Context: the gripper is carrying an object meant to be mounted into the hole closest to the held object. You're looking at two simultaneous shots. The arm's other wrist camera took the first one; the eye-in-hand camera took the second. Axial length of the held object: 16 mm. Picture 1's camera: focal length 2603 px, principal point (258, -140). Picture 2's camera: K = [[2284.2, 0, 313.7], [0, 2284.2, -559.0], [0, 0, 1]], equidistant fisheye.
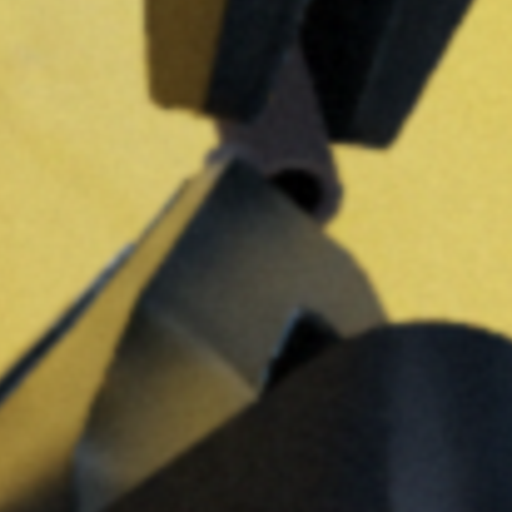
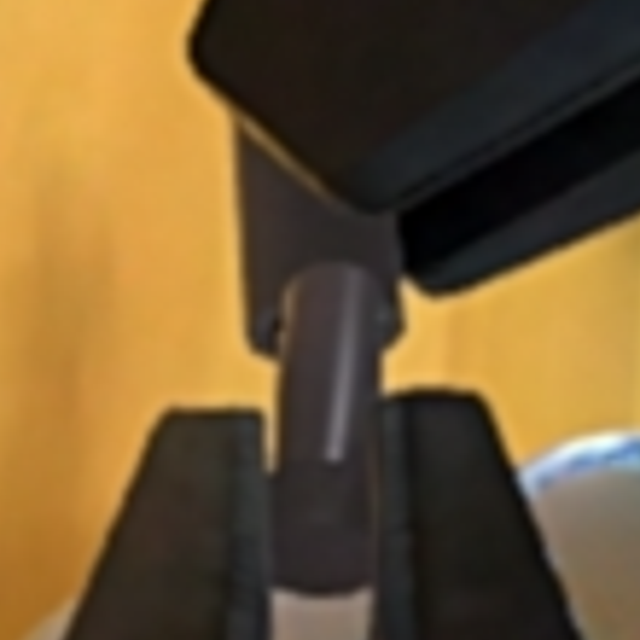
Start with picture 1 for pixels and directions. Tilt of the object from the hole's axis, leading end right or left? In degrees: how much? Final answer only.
10 degrees right

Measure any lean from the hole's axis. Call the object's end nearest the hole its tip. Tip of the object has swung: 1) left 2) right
2

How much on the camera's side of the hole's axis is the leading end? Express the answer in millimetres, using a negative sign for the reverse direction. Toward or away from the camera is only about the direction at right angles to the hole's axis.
6.2

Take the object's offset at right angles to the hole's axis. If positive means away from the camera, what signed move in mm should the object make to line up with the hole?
+6.2 mm

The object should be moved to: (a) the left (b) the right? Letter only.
b

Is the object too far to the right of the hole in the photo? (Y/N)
N
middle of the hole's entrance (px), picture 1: (290, 200)
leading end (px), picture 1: (232, 166)
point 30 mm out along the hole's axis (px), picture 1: (359, 491)
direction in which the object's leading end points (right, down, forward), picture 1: [0.04, -0.52, 0.86]
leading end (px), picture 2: (335, 292)
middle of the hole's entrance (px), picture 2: (326, 331)
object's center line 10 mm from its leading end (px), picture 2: (324, 455)
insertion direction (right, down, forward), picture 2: [-0.05, -0.62, 0.78]
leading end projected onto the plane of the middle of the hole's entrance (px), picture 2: (333, 260)
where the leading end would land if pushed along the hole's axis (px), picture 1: (228, 151)
